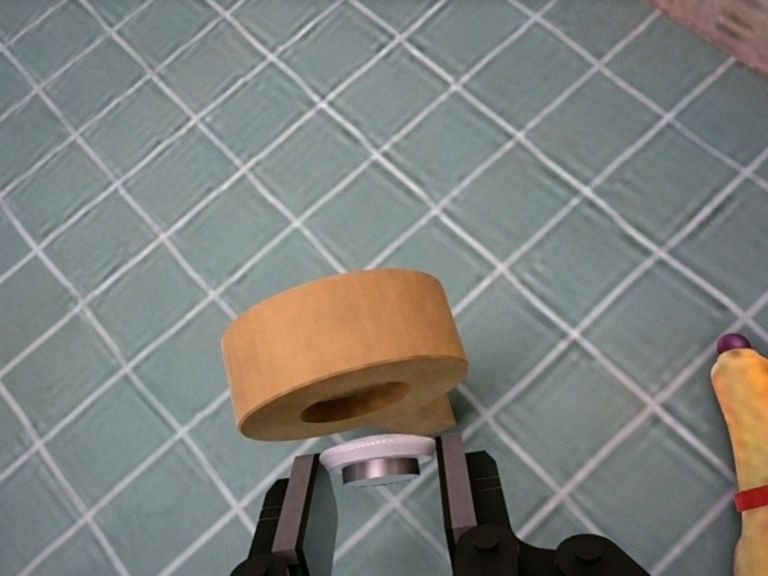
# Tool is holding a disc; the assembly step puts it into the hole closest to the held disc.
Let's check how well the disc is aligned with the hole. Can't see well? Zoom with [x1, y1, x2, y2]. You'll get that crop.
[260, 330, 480, 550]
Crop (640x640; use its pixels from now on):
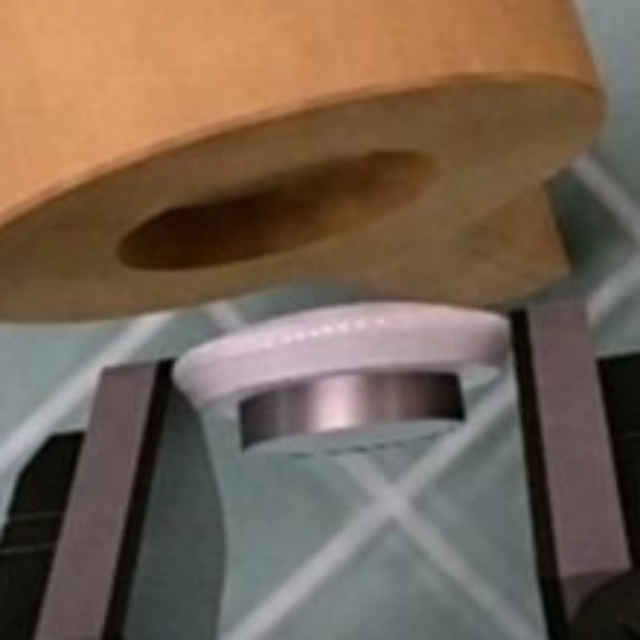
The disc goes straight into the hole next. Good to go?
No. Tilt the disc's back end 9° to the right, pivoting on its leading end. Shift the disc 2.8 mm to the left and 10.8 mm away from the viewer. Then slide it straight in.
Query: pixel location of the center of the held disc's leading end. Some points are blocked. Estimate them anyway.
[340, 312]
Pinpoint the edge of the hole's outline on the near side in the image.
[268, 171]
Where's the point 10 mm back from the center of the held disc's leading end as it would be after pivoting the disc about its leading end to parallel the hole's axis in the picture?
[371, 426]
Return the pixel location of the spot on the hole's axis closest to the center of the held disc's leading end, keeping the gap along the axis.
[315, 343]
